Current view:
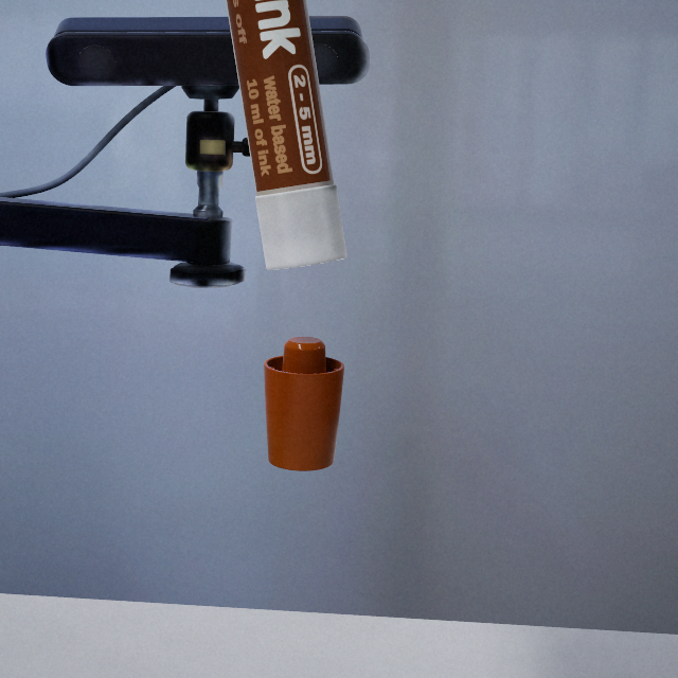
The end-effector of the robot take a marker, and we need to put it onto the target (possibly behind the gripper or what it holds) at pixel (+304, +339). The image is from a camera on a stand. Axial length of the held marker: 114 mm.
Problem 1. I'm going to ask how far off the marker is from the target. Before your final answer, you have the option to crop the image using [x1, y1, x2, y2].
[150, 130, 440, 420]
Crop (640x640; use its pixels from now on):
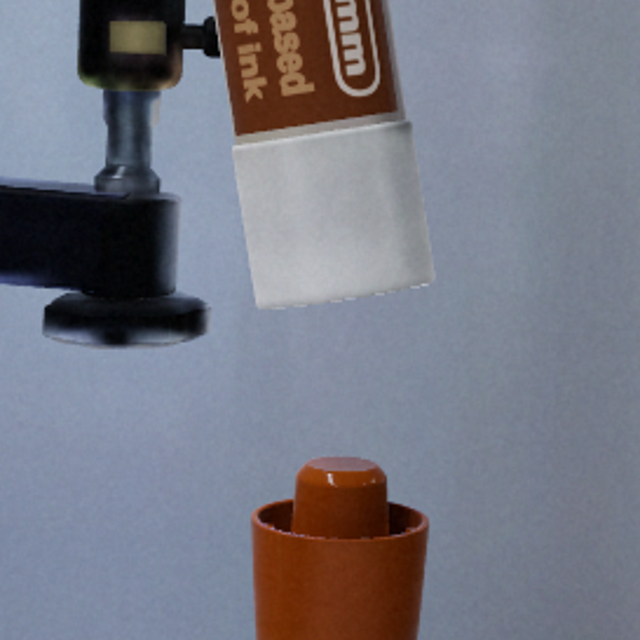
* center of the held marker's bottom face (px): [346, 295]
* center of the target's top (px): [341, 463]
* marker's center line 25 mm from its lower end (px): [307, 43]
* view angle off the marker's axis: 87 degrees
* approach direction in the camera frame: [-0.03, 0.97, 0.22]
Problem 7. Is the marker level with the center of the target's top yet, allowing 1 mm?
no
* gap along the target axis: 17.1 mm
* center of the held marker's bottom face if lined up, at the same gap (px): [346, 295]
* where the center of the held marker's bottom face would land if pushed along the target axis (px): [341, 462]
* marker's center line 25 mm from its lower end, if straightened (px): [353, 41]
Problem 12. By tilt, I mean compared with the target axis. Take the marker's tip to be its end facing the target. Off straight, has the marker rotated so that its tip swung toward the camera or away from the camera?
Toward the camera
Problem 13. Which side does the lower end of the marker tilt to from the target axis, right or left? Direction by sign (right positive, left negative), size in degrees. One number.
10
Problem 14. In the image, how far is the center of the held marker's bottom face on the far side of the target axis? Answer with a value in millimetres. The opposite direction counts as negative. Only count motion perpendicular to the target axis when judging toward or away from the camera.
0.3
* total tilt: 12 degrees
